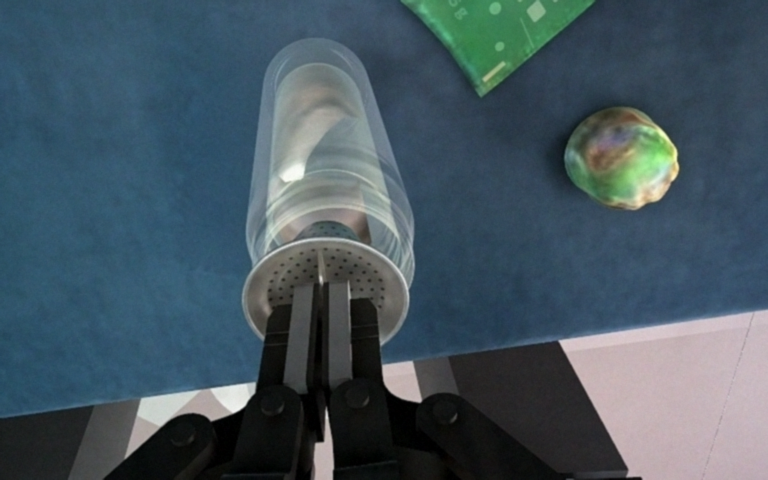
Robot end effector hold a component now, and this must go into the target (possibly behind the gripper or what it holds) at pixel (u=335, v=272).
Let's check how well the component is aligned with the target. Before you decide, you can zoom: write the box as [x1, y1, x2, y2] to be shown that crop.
[130, 0, 530, 400]
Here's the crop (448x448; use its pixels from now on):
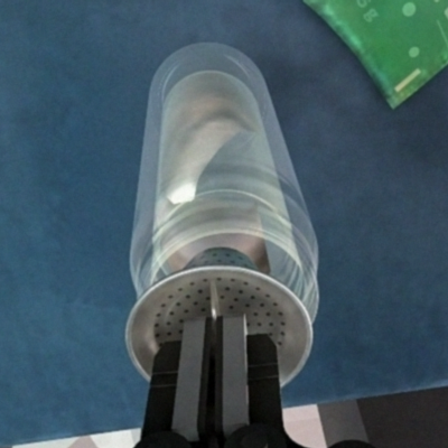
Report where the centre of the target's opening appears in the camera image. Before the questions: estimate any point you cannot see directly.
(229, 304)
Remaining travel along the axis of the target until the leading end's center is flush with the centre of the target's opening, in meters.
0.0117 m
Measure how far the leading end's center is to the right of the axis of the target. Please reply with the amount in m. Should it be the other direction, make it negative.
-0.0017
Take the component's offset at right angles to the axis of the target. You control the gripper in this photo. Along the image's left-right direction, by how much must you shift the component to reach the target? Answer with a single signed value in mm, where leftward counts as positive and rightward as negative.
-1.7 mm
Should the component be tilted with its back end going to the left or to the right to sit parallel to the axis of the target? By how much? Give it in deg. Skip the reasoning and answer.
4 degrees right
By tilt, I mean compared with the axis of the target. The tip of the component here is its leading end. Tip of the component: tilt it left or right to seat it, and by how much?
Left by 4°
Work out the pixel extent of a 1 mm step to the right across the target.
3.3
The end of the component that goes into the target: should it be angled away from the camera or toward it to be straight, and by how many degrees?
Away from the camera, 5°
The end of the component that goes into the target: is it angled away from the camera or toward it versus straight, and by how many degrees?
Toward the camera, 5°
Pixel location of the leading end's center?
(221, 276)
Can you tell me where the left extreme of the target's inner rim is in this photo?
(148, 312)
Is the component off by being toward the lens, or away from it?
Toward the lens, 17.3 mm.
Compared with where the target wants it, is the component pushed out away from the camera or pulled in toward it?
Pulled in
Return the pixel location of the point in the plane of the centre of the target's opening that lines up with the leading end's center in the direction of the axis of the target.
(219, 255)
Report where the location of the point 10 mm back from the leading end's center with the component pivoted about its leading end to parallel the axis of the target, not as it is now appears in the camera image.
(223, 295)
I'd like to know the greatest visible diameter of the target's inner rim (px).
162
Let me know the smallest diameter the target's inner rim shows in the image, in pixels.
134
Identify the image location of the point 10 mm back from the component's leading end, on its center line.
(220, 298)
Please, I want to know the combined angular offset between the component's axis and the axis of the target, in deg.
7
